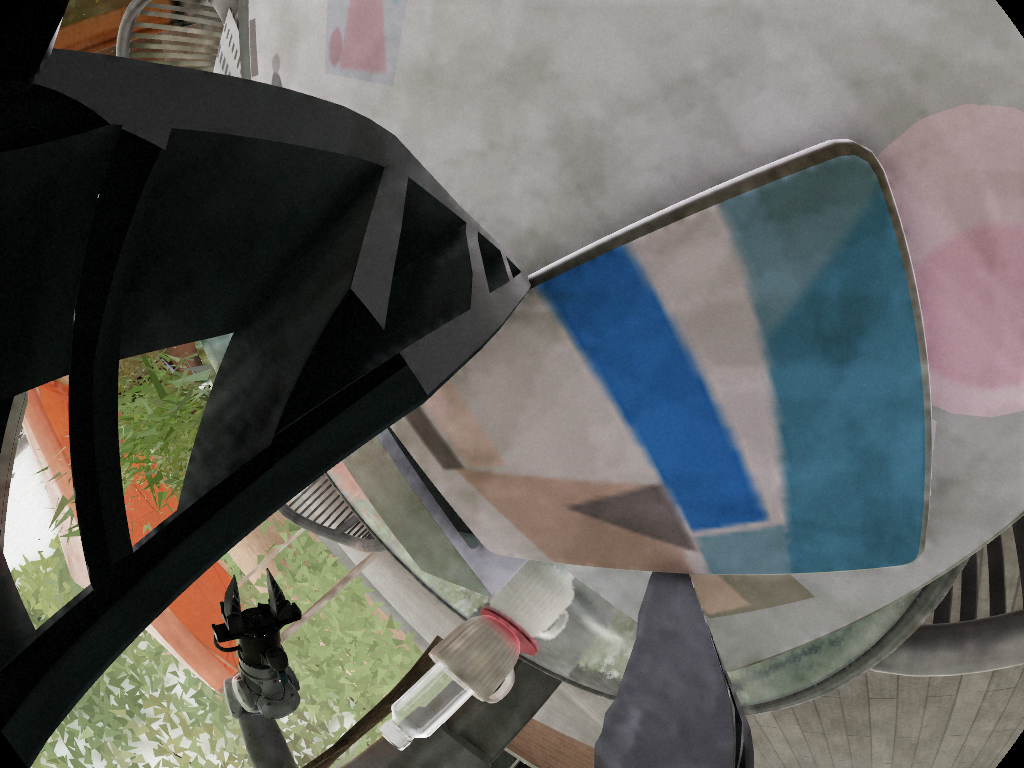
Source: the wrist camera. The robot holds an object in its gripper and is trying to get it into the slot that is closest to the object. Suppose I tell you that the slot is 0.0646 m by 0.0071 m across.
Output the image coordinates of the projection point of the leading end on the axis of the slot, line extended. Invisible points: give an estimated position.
(430, 456)
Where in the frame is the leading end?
(431, 467)
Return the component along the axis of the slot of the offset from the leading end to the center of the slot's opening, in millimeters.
7
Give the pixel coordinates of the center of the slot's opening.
(420, 457)
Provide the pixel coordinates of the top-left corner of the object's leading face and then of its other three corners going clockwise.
(354, 380), (372, 366), (499, 537), (487, 553)
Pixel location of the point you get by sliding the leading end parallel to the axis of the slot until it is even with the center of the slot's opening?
(421, 468)
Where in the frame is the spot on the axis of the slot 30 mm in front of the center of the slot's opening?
(475, 449)
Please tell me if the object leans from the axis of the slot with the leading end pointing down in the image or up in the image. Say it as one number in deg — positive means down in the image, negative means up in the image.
-1
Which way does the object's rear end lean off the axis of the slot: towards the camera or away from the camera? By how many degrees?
6° away
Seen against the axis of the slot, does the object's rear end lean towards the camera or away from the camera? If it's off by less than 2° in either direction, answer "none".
away
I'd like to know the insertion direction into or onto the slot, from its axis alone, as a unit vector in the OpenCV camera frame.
[-0.59, 0.21, 0.78]
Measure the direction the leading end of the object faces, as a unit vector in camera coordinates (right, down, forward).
[-0.67, 0.20, 0.72]
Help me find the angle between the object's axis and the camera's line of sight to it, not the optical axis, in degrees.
31
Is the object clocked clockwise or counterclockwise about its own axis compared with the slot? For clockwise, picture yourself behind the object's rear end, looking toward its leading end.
counterclockwise
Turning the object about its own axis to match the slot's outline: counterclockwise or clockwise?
clockwise
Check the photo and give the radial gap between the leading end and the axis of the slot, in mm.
3
